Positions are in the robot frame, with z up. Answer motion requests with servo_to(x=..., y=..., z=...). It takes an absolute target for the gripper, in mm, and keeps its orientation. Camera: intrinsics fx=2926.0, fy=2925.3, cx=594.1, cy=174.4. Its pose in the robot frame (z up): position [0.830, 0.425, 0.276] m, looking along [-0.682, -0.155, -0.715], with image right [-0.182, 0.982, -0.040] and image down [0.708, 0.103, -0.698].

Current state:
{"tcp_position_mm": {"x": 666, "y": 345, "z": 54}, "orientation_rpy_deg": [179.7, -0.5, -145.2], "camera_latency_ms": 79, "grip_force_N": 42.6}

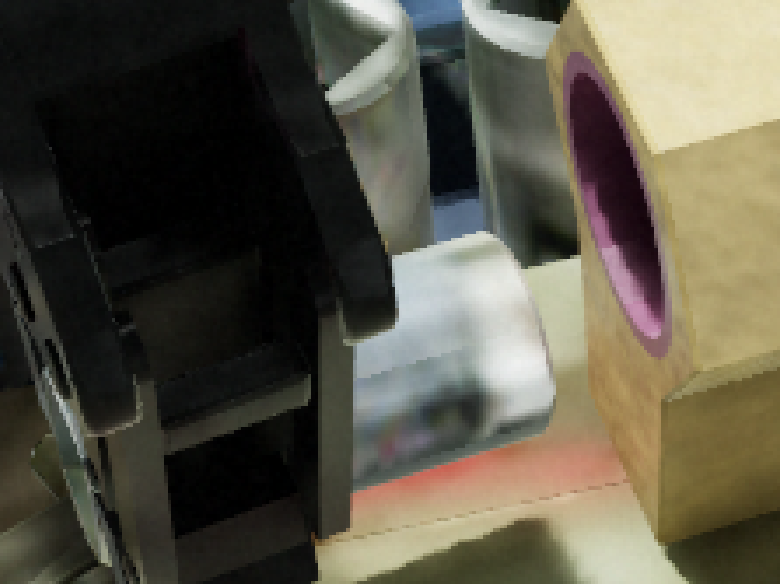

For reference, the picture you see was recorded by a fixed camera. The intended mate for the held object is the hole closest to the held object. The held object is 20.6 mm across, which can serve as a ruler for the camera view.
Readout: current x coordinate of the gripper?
666 mm
